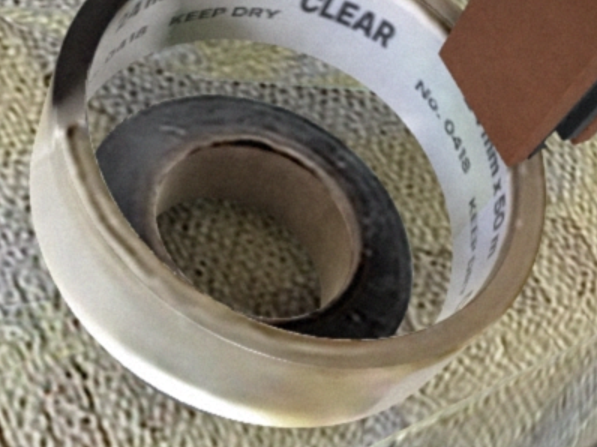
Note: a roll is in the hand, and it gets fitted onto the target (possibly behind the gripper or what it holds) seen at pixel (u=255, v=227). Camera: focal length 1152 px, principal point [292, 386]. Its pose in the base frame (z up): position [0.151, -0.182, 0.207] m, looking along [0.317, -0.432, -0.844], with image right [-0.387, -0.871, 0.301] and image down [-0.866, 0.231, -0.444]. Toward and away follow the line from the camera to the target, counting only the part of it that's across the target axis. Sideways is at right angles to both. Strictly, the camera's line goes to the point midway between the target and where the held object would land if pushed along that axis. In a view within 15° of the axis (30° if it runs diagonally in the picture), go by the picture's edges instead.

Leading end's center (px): [267, 207]
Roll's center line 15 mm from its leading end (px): [292, 166]
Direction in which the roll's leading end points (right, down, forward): [-0.33, 0.37, 0.87]
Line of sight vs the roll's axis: 36°
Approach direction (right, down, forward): [-0.30, 0.44, 0.84]
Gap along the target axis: 6.6 mm
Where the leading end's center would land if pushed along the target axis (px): [258, 225]
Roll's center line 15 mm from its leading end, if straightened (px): [290, 161]
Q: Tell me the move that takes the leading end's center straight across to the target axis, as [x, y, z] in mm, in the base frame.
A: [-0.3, 0.7, 0.0]
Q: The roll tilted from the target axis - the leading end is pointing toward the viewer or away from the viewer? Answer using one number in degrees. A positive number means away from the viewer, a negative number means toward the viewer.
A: +3
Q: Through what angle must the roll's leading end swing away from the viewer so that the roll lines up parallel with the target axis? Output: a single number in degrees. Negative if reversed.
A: -3
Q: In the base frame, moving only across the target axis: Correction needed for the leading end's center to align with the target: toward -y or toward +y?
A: +y
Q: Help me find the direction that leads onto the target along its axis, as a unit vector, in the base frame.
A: [0.00, 0.00, -1.00]
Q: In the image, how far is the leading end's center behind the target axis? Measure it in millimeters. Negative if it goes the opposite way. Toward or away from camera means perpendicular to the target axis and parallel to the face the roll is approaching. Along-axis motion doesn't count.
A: +0.7
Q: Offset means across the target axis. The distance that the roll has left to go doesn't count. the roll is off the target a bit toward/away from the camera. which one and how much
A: away, 0.7 mm
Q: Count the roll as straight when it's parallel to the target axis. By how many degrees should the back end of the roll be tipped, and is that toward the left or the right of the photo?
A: 3°, toward the left.
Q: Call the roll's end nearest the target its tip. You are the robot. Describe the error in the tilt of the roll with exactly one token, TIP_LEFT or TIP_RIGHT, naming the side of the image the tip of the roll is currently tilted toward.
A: TIP_LEFT
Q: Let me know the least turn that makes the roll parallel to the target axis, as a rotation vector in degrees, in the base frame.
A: [0, 5, 0]
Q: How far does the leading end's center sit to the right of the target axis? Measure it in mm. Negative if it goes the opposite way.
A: +0.3
